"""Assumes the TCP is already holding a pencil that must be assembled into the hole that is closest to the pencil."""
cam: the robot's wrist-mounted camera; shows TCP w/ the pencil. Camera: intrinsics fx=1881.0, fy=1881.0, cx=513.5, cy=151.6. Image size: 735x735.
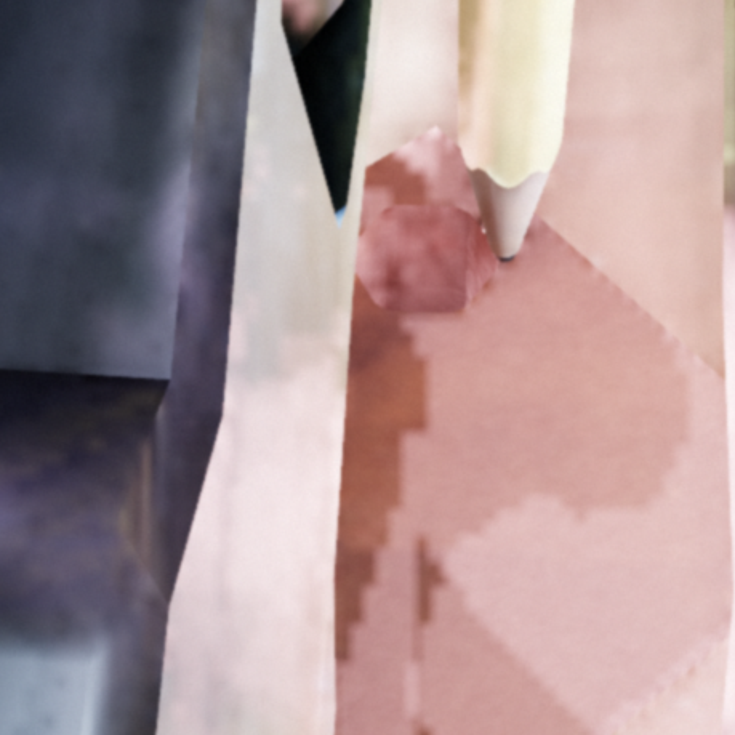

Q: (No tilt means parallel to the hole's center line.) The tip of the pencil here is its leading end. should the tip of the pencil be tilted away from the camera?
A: no
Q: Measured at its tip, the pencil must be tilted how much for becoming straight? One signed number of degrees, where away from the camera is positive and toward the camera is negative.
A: -9°
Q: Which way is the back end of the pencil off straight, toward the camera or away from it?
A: Toward the camera, by 9°.
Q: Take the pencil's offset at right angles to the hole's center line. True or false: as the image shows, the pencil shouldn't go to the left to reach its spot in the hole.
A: False
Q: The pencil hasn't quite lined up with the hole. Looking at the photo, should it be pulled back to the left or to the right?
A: It should be pulled back to the left.
